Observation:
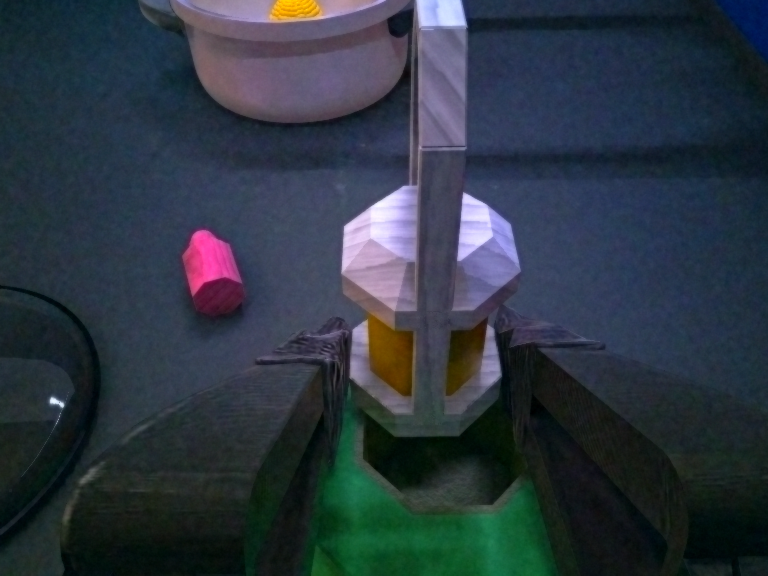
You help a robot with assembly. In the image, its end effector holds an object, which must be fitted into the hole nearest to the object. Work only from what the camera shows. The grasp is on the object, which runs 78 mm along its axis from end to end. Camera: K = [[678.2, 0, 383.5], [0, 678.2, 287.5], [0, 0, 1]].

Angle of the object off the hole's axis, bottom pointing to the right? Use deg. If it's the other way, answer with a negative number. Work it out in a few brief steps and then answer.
Bottom at (423, 376)
50 mm back along its center line: (432, 181)
If it were straight, that would be at (430, 184)
The difference has a component of 1.5 px to the right
At about 6.31 px/mm, that's 1.5 / 6.31 = 0.2 mm
Its rear end leans asin(0.2 / 50) = 0° that way
Final answer: 0
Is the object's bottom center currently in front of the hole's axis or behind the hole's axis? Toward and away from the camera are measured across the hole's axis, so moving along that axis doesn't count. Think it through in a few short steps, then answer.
Bottom at (423, 376), hole at (447, 426)
Gap along the axis ≈ 8.4 mm
Pushed straight in, it lands at (422, 399)
Its miss has a component of 25.2 px away from the viewer
Scale that way ≈ 3.89 px/mm
Offset = 25.2 / 3.89 = 6.5 mm
Final answer: Behind
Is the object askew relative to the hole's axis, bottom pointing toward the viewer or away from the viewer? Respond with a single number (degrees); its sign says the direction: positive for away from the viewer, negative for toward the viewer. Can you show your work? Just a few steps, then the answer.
Bottom at (423, 376)
50 mm back along its center line: (432, 181)
If it were straight, that would be at (430, 184)
The difference has a component of 2.7 px away from the viewer
At about 3.82 px/mm, that's 2.7 / 3.82 = 0.7 mm
Its rear end leans asin(0.7 / 50) = 1° that way, so its bottom points toward the viewer
Final answer: -1
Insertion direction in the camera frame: [0.02, 0.70, 0.71]
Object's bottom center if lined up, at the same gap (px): (449, 403)
